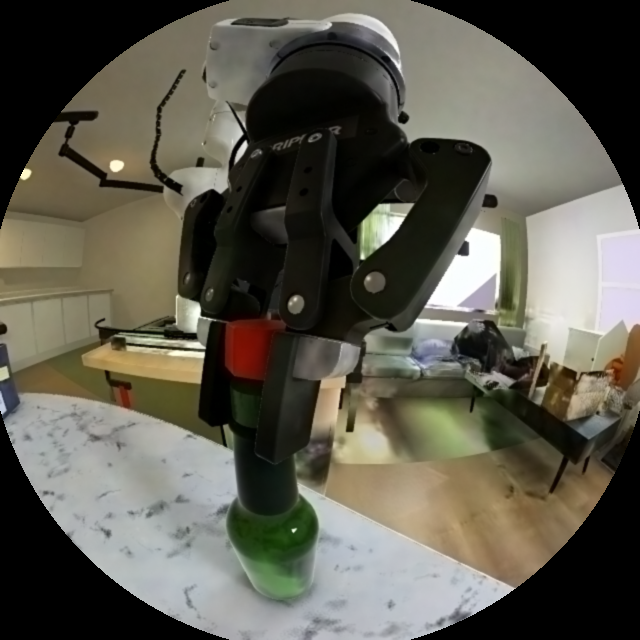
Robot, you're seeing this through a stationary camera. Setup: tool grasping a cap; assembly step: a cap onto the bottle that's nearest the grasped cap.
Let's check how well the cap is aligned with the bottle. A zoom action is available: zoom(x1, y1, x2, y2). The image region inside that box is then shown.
zoom(210, 310, 310, 410)
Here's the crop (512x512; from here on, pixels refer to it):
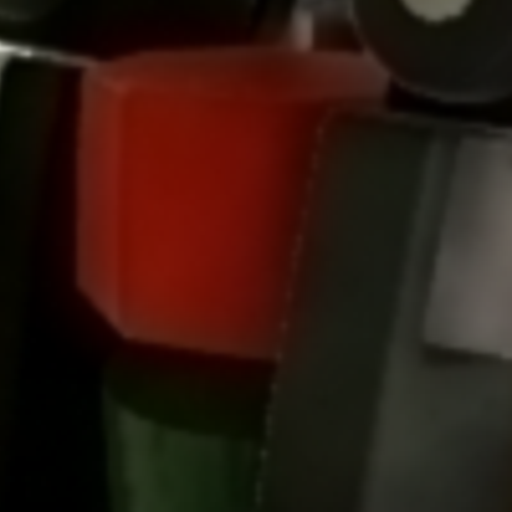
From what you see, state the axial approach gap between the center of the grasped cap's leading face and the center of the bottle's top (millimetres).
4.8 mm
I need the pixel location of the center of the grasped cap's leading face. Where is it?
[267, 290]
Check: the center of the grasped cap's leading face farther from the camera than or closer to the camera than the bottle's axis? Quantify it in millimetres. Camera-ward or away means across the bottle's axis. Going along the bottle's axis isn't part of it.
farther, 2.0 mm
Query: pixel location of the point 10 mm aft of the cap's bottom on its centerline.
[267, 139]
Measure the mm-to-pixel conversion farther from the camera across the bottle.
6.1
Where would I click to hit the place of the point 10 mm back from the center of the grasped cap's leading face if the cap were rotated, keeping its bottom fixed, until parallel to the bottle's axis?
[267, 139]
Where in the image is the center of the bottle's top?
[255, 369]
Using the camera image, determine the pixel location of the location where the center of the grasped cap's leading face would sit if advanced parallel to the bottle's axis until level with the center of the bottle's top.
[268, 357]
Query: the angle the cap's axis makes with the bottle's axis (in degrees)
0.5°
